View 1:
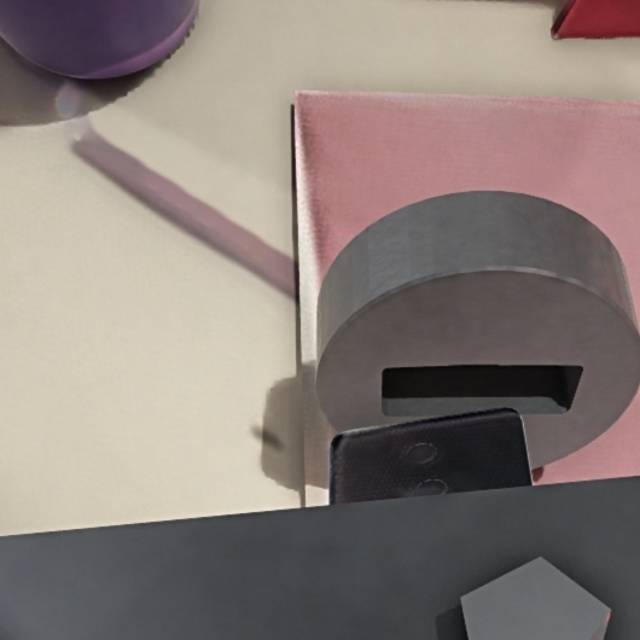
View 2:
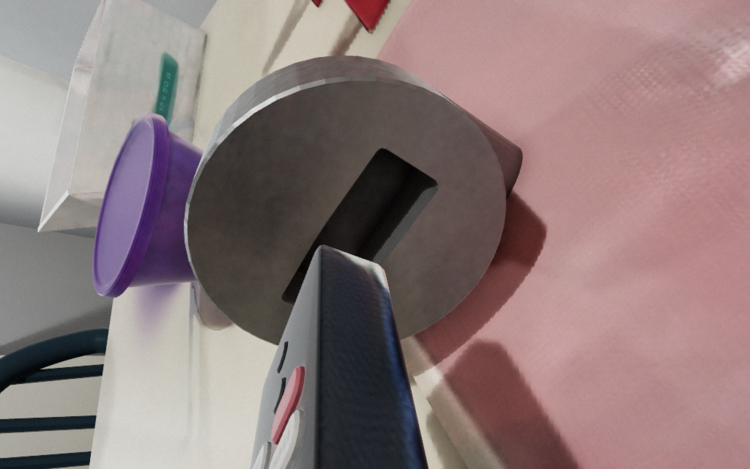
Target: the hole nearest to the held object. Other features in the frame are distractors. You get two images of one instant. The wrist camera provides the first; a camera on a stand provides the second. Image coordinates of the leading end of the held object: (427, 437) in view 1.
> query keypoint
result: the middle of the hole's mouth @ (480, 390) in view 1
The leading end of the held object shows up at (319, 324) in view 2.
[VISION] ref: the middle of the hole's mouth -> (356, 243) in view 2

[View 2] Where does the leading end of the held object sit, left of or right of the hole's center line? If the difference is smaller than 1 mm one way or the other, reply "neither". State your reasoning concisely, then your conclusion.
Leading end at (319, 324), hole at (356, 243)
Gap along the axis ≈ 16.9 mm
Pushed straight in, it lands at (313, 277)
Its miss has a component of 48.4 px left
Scale that way ≈ 3.97 px/mm
Offset = 48.4 / 3.97 = 12.2 mm
=> Left
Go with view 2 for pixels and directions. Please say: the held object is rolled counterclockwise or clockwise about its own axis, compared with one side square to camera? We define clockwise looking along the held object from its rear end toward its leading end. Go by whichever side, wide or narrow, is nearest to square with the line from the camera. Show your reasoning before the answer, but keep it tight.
Across its leading end, its midline runs from (288, 317) to (349, 331)
Square to the camera, that would run from (287, 324) to (351, 324)
So it's rolled about 18° clockwise
=> Clockwise
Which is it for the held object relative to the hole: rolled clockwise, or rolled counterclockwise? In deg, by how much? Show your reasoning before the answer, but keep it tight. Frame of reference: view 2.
Across its leading end, its midline runs from (288, 317) to (349, 331)
Matched to the hole, that would run from (290, 312) to (346, 335)
So it's rolled about 11° counterclockwise
=> Counterclockwise, 11°
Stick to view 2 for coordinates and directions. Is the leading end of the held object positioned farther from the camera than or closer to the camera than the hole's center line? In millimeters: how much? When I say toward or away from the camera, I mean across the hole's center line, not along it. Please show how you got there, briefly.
View 2: leading end at (319, 324), hole at (356, 243)
View 1: leading end at (427, 437), hole at (480, 390)
Let g be the gap along the axis, d the offset away from view 2's camera, and s the offset to the right in view 2
s ≈ -12.2 mm
In view 2 it looks 15.2 mm out along the axis: 0.57 g + 0.82 d + 0.08 s = 15.2
In view 1 it looks -13.1 mm across the axis (right is positive): -0.86 d + 0.51 s = -13.1
Solving: g = 16.9 mm, d = 8.0 mm
=> Farther, 8.0 mm
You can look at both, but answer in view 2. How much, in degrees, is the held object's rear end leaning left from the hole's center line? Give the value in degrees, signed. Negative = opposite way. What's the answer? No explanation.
5
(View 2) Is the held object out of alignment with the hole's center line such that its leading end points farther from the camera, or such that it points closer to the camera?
Farther
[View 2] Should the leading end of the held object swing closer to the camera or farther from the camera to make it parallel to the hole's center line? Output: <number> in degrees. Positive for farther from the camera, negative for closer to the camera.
-4
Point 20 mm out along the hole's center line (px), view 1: (487, 458)
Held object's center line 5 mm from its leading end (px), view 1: (429, 454)
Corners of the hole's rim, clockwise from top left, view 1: (381, 365), (585, 363), (571, 413), (381, 416)
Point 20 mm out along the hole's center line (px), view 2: (371, 295)
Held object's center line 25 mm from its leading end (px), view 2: (317, 422)
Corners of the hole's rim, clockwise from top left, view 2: (377, 143), (443, 182), (340, 320), (276, 299)
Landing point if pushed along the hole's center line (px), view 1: (424, 380)
